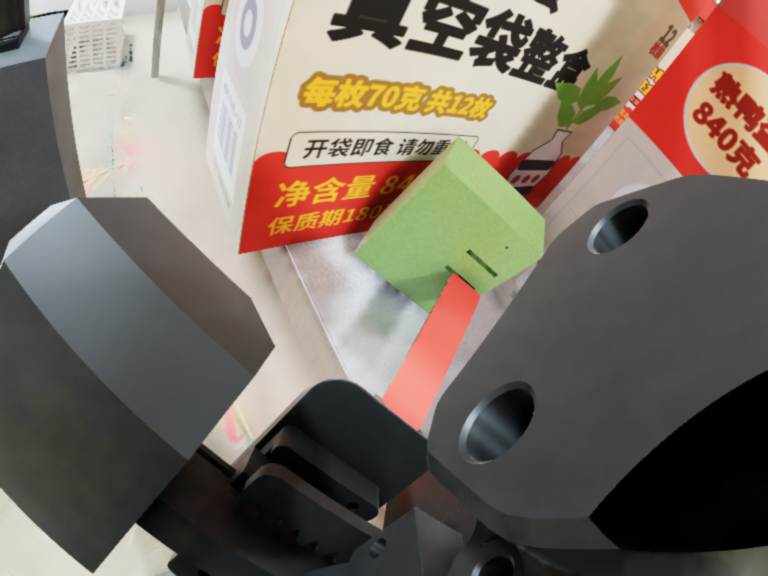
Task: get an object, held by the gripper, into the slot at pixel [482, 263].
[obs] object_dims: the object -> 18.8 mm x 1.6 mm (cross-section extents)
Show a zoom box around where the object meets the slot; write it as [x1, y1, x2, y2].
[310, 200, 530, 420]
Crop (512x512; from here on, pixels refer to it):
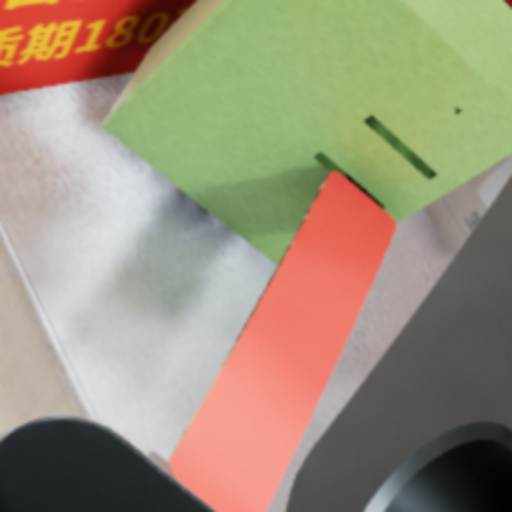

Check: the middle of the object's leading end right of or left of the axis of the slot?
left

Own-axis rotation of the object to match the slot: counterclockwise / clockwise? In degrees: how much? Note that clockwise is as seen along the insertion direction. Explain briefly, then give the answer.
Across its leading end, its midline runs from [331, 169] to [395, 224]
Matched to the slot, that would run from [334, 167] to [393, 225]
So it's rolled about 6° counterclockwise
Final answer: 6 deg clockwise

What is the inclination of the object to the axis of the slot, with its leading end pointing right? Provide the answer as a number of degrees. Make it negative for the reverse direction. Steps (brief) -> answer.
Leading end at [364, 197]
50 mm back along its center line: [276, 372]
If it were straight, that would be at [305, 384]
The difference has a component of 31.3 px left
At about 5.57 px/mm, that's 31.3 / 5.57 = 5.6 mm
Its rear end leans asin(5.6 / 50) = 6° that way, so its leading end points right
Final answer: 6

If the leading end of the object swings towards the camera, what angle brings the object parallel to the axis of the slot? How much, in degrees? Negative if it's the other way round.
1

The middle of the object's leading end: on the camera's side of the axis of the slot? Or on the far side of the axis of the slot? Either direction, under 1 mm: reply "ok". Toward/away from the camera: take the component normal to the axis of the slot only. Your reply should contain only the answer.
far side

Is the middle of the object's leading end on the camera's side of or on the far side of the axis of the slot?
far side
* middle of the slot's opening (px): [401, 148]
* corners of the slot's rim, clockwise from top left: [362, 120], [371, 114], [438, 174], [429, 180]
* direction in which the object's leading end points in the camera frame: [0.45, -0.63, 0.63]
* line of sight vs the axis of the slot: 41 deg
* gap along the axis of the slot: 3.9 mm
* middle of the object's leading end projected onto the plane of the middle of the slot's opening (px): [367, 185]
